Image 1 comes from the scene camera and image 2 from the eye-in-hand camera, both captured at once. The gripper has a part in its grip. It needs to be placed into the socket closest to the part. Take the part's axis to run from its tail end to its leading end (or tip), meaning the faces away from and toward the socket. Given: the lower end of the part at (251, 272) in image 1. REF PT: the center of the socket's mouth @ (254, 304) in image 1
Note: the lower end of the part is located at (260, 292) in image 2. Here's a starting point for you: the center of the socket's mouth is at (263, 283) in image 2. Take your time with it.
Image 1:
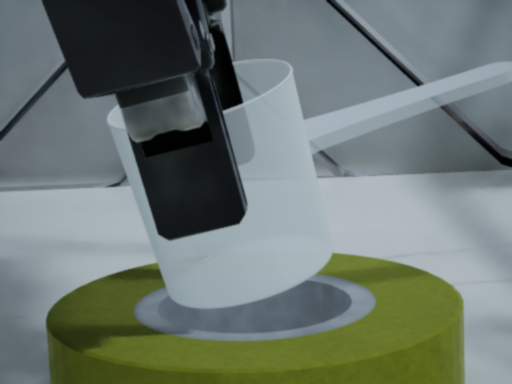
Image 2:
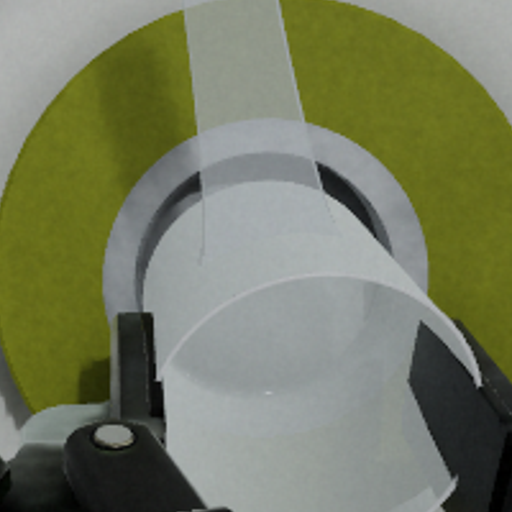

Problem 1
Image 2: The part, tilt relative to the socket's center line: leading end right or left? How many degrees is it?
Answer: Left, 5.2°
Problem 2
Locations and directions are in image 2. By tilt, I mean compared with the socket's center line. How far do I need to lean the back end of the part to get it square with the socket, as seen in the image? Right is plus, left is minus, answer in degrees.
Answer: -5.2°
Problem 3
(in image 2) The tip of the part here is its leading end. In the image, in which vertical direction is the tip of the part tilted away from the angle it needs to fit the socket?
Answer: Up
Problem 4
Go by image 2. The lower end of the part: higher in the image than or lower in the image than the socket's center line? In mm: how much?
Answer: 0 mm
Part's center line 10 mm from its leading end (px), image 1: (241, 236)
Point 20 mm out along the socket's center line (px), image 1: (251, 227)
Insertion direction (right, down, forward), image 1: [0.04, 0.97, 0.23]
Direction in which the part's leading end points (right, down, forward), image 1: [0.26, 0.92, 0.30]
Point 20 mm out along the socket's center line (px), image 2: (271, 303)
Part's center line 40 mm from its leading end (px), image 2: (302, 399)
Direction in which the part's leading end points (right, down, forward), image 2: [-0.01, -0.43, 0.90]
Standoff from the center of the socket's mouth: 8 mm
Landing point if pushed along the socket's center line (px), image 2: (257, 285)
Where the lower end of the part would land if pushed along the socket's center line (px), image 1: (252, 302)
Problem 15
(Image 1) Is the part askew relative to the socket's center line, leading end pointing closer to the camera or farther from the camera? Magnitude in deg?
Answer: Farther, 4.9°
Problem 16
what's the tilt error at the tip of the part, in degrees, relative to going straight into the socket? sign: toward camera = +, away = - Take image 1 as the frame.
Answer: -4.9°
